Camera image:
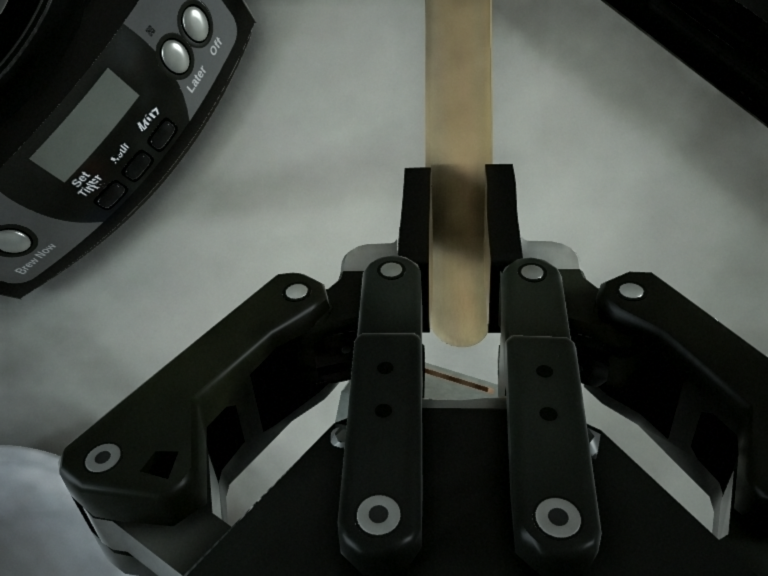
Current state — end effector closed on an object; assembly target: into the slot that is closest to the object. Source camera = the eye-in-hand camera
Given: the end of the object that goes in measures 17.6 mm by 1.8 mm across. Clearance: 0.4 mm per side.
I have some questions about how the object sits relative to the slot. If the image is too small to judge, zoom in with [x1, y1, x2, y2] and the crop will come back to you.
[370, 160, 660, 450]
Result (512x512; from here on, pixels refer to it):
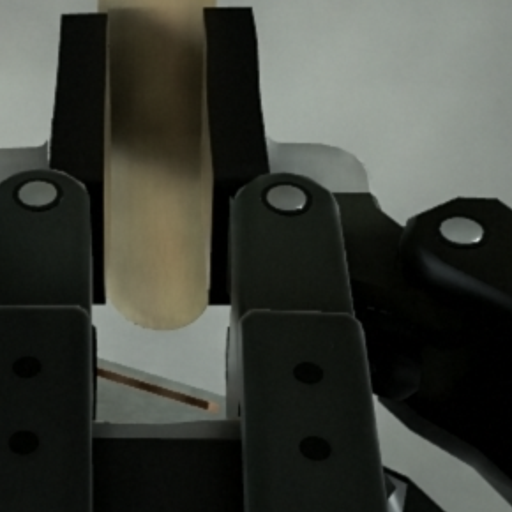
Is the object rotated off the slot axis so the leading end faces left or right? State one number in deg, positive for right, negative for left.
13
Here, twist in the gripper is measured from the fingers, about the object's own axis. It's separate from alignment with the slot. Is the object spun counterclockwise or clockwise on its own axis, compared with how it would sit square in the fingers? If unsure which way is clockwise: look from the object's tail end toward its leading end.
Clockwise
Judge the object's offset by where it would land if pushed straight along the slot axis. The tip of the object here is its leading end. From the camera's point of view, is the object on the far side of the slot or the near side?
The far side
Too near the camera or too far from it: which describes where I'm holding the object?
Too far from it.
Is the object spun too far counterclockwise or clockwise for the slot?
Clockwise
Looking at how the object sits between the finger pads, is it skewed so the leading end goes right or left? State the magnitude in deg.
0°
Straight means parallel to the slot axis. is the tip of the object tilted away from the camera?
yes
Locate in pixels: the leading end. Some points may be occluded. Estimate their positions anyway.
(157, 328)
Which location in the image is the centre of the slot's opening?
(149, 388)
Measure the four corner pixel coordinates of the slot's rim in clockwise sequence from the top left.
(93, 366), (209, 402), (207, 410), (90, 373)
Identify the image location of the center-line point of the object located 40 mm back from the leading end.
(156, 90)
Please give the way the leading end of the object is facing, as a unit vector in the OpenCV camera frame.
[0.04, 0.90, 0.44]
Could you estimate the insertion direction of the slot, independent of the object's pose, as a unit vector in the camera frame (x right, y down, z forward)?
[-0.20, 0.90, 0.38]
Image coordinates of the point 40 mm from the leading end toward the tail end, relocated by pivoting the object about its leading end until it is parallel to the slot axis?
(220, 91)
